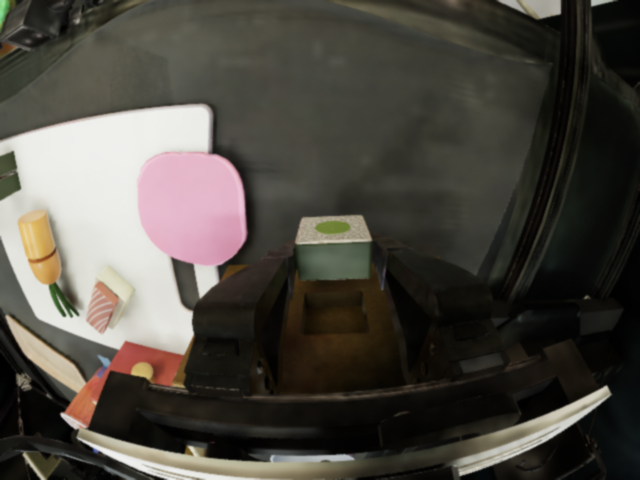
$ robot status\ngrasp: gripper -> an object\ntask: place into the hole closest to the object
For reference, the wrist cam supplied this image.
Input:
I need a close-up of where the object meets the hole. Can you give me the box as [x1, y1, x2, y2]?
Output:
[250, 220, 420, 390]
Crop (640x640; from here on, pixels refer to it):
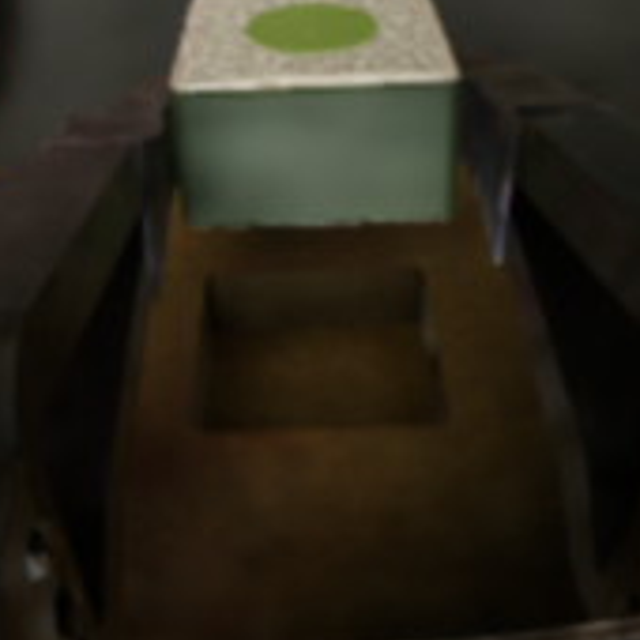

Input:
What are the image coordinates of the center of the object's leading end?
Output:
(315, 154)

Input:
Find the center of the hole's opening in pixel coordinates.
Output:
(316, 343)

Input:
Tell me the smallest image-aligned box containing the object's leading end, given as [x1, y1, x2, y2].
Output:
[181, 90, 456, 231]

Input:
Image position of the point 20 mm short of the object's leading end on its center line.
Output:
(312, 35)

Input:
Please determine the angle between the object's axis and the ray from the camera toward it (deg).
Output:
57 deg

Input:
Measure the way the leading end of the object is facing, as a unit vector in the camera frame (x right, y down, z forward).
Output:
[0.05, 0.88, 0.47]

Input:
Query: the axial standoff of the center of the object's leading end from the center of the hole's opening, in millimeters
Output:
30.3 mm

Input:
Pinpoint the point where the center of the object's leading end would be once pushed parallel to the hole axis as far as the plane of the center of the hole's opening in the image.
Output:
(321, 308)

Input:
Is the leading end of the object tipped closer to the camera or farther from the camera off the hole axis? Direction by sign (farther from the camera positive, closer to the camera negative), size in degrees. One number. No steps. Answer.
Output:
+1

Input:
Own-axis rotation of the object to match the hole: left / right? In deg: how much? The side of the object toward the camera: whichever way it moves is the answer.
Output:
0 deg

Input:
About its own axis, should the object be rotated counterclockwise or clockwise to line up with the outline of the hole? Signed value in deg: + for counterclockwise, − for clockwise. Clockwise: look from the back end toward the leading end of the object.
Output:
0

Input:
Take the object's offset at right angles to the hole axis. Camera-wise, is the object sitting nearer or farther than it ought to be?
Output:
farther

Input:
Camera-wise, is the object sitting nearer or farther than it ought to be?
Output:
farther

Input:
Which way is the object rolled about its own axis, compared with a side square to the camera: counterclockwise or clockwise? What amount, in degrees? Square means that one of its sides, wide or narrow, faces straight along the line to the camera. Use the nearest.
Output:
Counterclockwise, 1 deg

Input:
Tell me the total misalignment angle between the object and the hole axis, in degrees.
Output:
1 deg
